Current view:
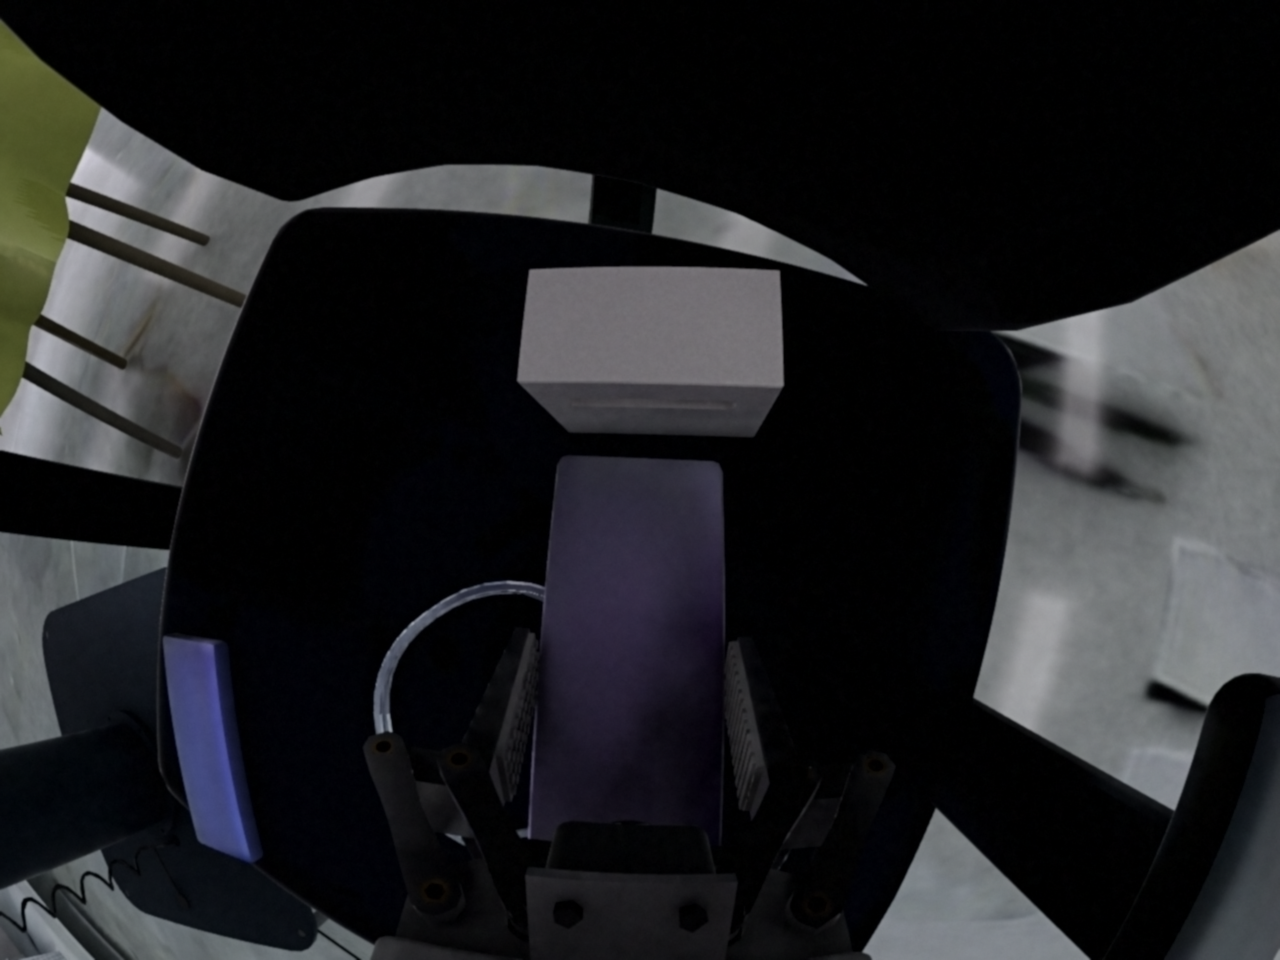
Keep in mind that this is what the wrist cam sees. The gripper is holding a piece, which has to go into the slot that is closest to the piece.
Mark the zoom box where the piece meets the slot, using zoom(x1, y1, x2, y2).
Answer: zoom(320, 280, 910, 870)
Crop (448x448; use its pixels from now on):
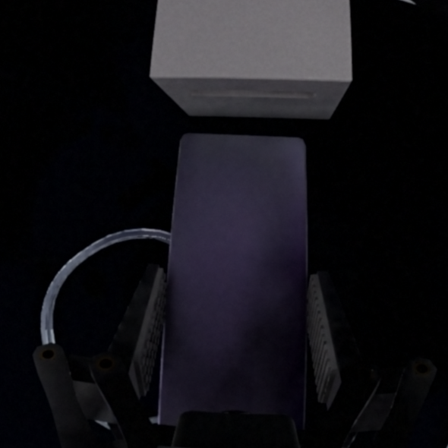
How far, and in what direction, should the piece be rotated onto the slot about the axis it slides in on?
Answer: 5 degrees counterclockwise
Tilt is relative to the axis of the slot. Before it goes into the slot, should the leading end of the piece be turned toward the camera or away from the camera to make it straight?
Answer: toward
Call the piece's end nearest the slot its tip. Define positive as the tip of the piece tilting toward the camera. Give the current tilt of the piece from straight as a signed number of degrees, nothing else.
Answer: -19
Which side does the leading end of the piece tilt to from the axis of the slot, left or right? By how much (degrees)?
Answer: 0°
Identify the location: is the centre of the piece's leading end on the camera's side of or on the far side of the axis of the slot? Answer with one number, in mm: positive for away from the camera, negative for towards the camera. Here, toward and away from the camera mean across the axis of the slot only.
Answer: +11.1
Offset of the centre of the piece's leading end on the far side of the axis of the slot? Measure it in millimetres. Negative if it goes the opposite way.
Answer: +11.1
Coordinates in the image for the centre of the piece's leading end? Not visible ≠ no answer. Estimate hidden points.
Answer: [243, 137]
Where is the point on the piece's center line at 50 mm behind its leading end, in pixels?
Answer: [239, 233]
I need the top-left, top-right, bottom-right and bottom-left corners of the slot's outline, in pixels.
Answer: [184, 89], [316, 92], [314, 98], [189, 95]
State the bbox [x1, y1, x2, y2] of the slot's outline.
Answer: [184, 89, 316, 98]
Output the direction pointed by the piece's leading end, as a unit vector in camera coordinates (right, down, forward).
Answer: [0.04, -0.90, 0.43]
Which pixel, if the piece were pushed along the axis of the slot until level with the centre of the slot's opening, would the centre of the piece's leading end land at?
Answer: [244, 98]
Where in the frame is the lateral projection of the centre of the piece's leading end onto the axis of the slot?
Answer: [249, 134]
